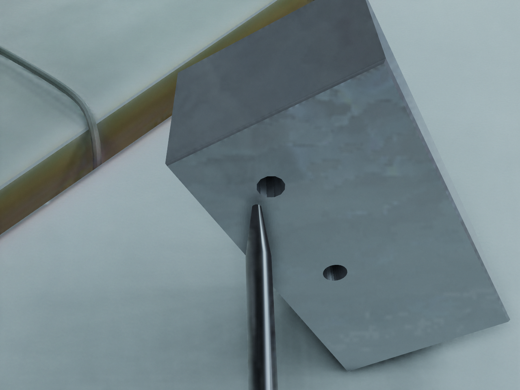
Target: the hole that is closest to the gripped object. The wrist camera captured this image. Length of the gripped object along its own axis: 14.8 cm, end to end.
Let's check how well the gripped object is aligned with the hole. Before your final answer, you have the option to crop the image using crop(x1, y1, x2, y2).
crop(130, 100, 380, 350)
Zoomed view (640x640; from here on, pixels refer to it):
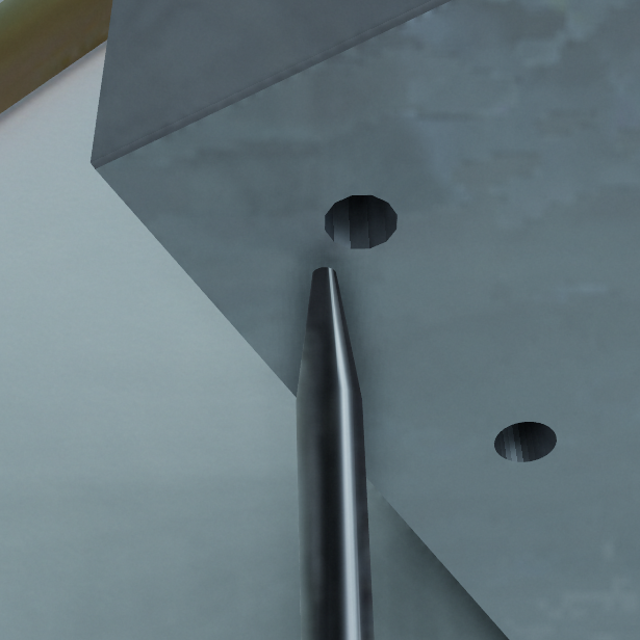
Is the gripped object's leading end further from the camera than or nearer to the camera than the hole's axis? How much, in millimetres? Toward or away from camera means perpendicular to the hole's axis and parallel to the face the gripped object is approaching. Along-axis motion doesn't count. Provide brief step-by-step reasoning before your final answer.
Leading end at (324, 274), hole at (360, 222)
Gap along the axis ≈ 1.4 mm
Pushed straight in, it lands at (323, 261)
Its miss has a component of 37.4 px further from the camera
Scale that way ≈ 9.89 px/mm
Offset = 37.4 / 9.89 = 3.8 mm
Final answer: 3.8 mm further
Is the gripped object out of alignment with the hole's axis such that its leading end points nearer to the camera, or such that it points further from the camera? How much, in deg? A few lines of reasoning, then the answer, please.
Leading end at (324, 274)
20 mm back along its center line: (332, 518)
If it were straight, that would be at (331, 486)
The difference has a component of 36.0 px further from the camera
At about 9.43 px/mm, that's 36.0 / 9.43 = 3.8 mm
Its rear end leans asin(3.8 / 20) = 11° that way, so its leading end points nearer to the camera
Final answer: 11 degrees nearer
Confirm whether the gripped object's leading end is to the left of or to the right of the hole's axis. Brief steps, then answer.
Leading end at (324, 274), hole at (360, 222)
Gap along the axis ≈ 1.4 mm
Pushed straight in, it lands at (323, 261)
Its miss has a component of 38.6 px to the left
Scale that way ≈ 13.47 px/mm
Offset = 38.6 / 13.47 = 2.9 mm
Final answer: Left
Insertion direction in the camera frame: [-0.03, -0.68, 0.74]
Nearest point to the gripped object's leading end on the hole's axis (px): (361, 234)
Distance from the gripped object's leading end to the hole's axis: 4.7 mm
